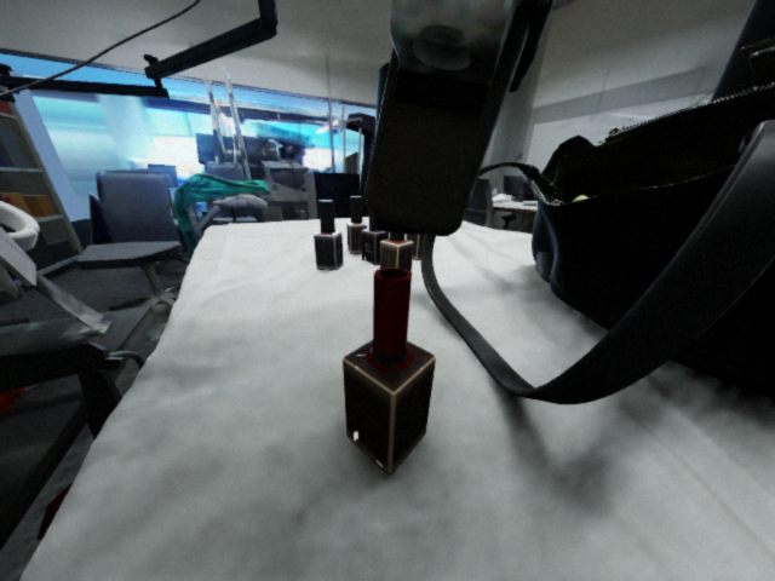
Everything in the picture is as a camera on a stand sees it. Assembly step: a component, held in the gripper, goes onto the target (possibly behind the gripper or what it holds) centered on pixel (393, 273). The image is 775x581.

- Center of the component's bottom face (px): (401, 229)
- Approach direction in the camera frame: [-0.03, 0.91, 0.41]
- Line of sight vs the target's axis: 70 deg
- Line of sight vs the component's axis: 83 deg
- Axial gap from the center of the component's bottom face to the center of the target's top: 15.3 mm
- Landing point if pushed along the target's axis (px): (398, 279)
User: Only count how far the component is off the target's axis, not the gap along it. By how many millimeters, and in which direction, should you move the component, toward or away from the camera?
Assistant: 5.4 mm away from the camera
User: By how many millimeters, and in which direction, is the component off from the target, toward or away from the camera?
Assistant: 5.4 mm toward the camera
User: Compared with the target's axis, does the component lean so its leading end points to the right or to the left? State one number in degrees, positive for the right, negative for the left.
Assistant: -2
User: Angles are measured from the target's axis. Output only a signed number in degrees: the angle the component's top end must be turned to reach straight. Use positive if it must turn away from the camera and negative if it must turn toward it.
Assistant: -3
